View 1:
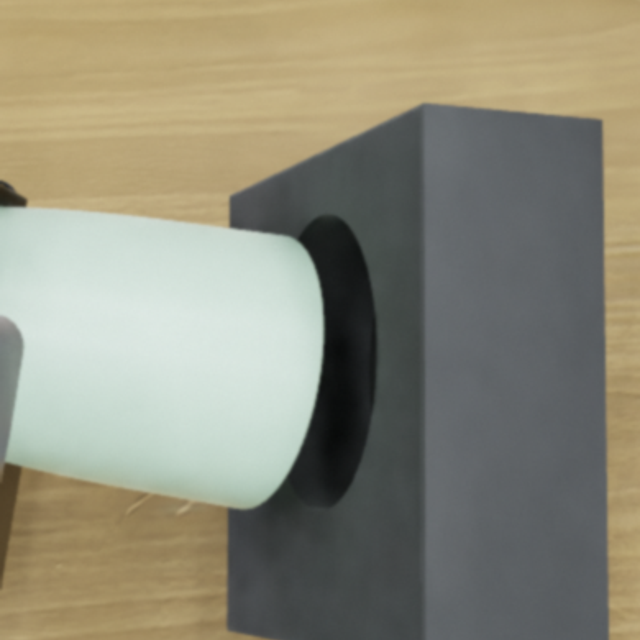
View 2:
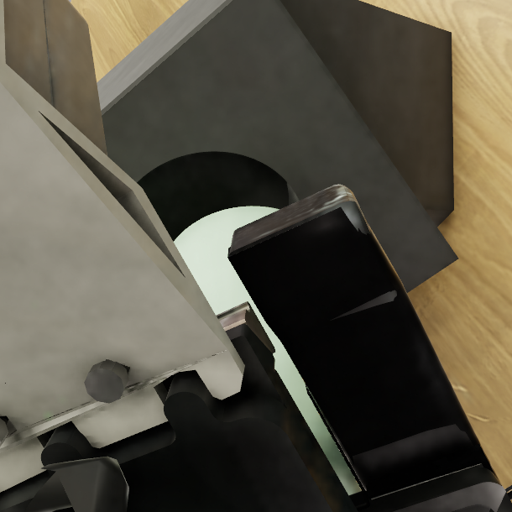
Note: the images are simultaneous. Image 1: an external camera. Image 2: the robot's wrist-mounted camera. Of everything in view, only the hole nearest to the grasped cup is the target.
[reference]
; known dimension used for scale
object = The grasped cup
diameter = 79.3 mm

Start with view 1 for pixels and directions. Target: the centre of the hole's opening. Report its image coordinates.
(320,361)
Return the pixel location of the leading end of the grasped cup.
(262,371)
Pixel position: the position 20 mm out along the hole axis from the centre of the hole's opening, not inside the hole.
(250,359)
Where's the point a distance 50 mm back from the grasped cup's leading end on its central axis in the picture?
(92,344)
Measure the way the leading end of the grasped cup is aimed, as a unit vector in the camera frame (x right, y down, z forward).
[0.85, 0.16, 0.51]
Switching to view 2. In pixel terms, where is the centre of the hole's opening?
(210,243)
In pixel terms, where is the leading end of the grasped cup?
(251,288)
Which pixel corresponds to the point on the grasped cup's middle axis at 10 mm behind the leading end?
(252,302)
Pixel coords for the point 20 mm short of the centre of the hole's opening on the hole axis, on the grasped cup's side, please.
(216,269)
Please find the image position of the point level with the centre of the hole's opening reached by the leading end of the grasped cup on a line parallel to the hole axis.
(248,277)
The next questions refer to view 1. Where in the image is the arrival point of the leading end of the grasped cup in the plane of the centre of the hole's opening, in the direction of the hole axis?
(290,371)
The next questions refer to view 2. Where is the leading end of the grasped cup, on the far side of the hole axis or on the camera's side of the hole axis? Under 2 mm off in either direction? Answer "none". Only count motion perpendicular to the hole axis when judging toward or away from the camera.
Far side
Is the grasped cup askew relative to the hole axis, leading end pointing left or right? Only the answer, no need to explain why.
Right
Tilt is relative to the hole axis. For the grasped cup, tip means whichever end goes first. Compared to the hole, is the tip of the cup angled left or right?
Right.
